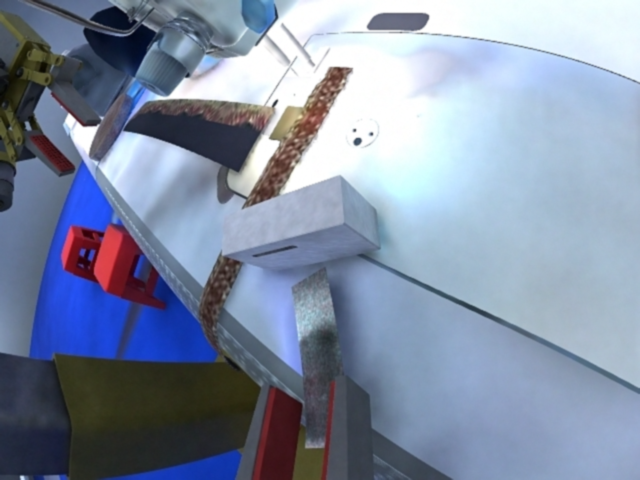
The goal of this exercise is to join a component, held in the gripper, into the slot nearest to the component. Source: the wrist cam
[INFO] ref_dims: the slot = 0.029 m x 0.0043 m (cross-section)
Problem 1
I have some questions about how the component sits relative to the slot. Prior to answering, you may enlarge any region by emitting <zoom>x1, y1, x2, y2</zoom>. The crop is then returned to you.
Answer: <zoom>160, 170, 450, 460</zoom>
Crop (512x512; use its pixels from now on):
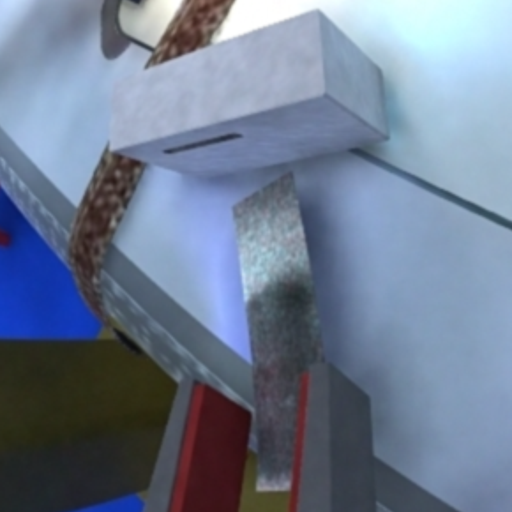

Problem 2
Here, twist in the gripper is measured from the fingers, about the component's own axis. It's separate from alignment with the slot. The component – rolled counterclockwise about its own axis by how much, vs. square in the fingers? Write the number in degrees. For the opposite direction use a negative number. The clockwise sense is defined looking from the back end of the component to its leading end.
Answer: 16

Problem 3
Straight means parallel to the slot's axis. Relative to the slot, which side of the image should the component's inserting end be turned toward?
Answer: Right

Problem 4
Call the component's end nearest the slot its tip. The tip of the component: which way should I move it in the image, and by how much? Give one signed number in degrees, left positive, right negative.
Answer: -2°

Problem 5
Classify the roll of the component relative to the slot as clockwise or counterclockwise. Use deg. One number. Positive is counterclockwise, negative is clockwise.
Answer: 14

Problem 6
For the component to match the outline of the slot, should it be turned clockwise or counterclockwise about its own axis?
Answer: clockwise

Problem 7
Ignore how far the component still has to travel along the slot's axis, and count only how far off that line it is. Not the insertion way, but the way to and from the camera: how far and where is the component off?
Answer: 3.4 mm too far from the camera

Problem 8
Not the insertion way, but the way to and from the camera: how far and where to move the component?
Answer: 3.4 mm closer to the camera

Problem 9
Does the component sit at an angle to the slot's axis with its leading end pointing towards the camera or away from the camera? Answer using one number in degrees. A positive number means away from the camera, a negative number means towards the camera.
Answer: 14

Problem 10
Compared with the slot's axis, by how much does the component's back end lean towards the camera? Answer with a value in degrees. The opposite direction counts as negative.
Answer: 14

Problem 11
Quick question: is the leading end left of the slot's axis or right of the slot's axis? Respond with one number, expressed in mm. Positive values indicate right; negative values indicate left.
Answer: 17.4
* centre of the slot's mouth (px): (200, 144)
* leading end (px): (260, 189)
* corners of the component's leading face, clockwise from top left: (231, 204), (289, 171), (292, 172), (235, 205)
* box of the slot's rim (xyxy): [162, 133, 243, 153]
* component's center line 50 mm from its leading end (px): (278, 360)
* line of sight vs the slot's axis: 72 deg
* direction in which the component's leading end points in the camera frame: [-0.11, -0.83, 0.54]
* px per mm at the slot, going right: 3.4

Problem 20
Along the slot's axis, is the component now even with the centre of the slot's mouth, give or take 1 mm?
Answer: no
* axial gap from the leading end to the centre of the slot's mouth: 13.2 mm
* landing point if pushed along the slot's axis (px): (259, 146)
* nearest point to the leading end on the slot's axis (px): (200, 188)
